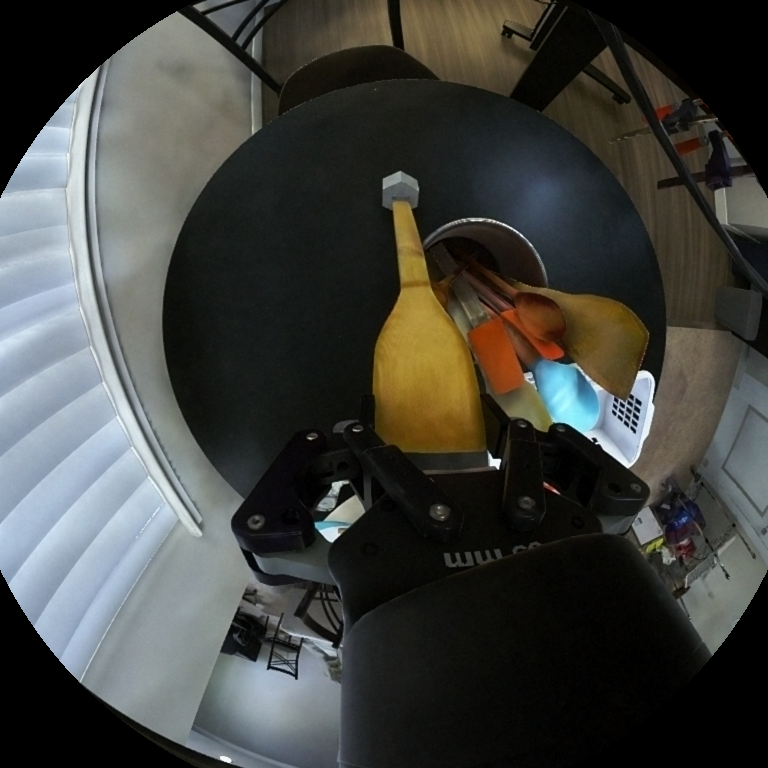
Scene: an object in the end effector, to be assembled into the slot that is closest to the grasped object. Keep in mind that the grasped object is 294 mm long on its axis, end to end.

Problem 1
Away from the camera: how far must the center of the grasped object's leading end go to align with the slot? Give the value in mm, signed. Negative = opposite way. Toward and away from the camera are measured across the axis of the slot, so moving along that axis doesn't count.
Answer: 0
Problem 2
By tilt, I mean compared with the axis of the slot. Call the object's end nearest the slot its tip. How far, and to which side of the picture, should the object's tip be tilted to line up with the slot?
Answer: 2° to the right
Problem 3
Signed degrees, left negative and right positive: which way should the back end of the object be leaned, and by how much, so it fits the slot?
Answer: -2°
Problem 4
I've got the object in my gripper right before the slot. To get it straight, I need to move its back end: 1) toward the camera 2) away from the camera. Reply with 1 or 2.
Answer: 2
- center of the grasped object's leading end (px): (400,202)
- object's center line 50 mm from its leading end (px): (403,220)
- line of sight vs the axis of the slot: 30°
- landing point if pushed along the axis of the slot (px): (400,197)
